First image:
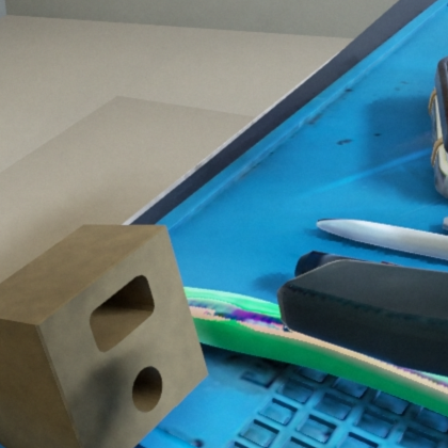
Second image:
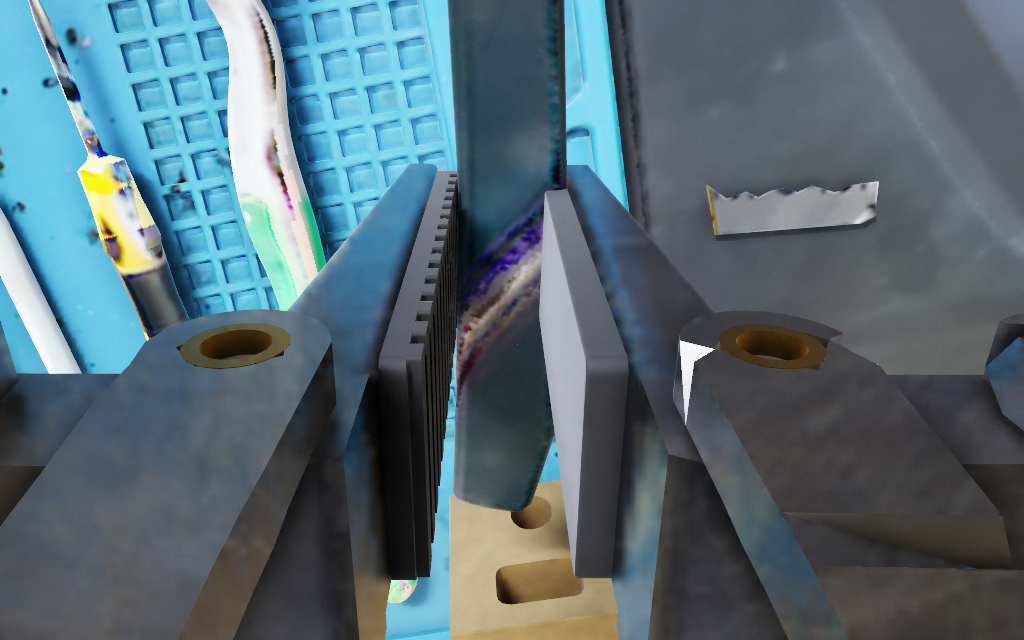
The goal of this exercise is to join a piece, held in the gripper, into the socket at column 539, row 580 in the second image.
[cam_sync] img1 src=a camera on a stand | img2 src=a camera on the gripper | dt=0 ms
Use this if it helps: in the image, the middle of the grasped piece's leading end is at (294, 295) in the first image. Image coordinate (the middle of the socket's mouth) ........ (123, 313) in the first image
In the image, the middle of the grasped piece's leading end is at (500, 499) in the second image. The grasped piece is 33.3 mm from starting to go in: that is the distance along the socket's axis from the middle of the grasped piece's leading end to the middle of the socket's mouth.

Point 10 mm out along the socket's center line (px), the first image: (165, 319)
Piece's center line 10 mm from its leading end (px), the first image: (356, 306)
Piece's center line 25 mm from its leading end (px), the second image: (500, 397)
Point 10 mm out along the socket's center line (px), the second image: (534, 551)
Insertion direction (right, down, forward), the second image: [0.13, 0.80, 0.58]
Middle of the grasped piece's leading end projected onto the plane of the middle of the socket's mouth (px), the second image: (522, 604)
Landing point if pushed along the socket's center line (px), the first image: (128, 280)
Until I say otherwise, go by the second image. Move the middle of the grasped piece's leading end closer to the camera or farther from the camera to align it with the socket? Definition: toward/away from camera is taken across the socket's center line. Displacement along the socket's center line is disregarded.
Farther
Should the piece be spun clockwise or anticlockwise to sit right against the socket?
anticlockwise
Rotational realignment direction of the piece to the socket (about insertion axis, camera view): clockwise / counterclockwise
counterclockwise
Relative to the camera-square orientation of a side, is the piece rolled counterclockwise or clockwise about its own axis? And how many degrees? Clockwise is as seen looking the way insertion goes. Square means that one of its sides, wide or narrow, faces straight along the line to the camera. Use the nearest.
2 degrees clockwise
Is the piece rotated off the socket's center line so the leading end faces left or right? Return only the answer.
Left
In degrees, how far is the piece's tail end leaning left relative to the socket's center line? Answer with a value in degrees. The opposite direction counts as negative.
-8
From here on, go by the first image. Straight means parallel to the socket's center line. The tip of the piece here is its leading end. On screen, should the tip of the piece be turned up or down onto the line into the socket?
down
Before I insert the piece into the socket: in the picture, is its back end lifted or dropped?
Dropped
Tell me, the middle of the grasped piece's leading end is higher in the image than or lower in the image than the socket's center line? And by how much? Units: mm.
6.7 mm higher
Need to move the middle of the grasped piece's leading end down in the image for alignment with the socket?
Yes
